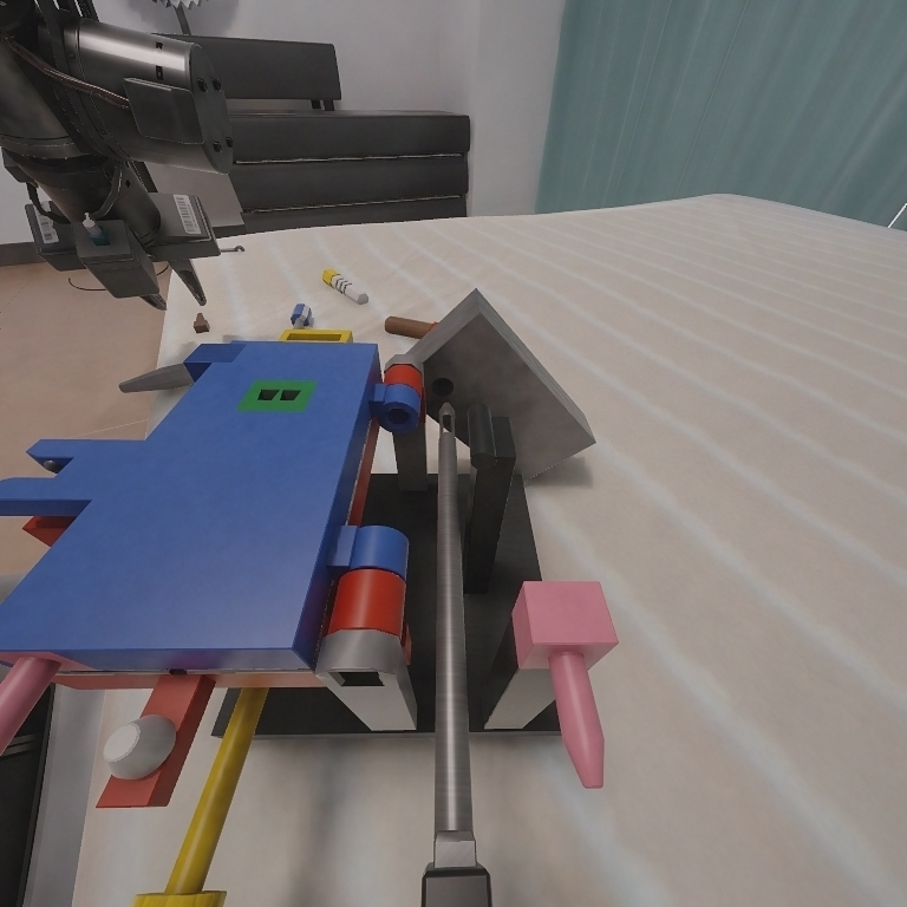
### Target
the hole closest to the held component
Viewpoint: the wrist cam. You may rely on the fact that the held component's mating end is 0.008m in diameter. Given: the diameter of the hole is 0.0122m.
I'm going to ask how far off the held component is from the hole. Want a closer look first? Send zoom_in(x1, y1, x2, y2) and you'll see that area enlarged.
zoom_in(380, 350, 500, 470)
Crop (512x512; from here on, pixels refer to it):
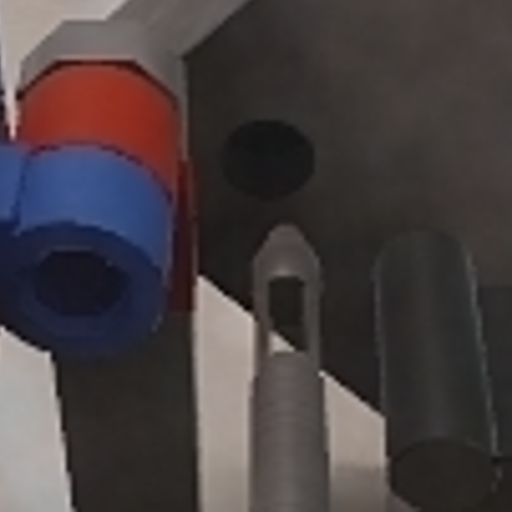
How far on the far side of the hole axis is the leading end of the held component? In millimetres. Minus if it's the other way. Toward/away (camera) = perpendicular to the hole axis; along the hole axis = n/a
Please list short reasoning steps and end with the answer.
Leading end at (285, 236), hole at (267, 160)
Gap along the axis ≈ 16.4 mm
Pushed straight in, it lands at (285, 157)
Its miss has a component of 3.6 px towards the camera
Scale that way ≈ 6.51 px/mm
Offset = 3.6 / 6.51 = 0.6 mm
Answer: -0.6
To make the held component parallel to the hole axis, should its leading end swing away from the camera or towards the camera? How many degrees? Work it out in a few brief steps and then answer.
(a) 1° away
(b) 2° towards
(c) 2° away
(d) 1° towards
Leading end at (285, 236)
30 mm back along its center line: (288, 400)
If it were straight, that would be at (285, 409)
The difference has a component of 8.6 px towards the camera
At about 6.76 px/mm, that's 8.6 / 6.76 = 1.3 mm
Its tail end leans asin(1.3 / 30) = 2° that way, so its leading end points away from the camera
Answer: b
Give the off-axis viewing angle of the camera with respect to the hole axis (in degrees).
35°
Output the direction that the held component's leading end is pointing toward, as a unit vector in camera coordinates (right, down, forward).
[-0.02, -0.68, 0.73]
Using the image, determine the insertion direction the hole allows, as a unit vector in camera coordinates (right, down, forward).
[-0.01, -0.71, 0.70]
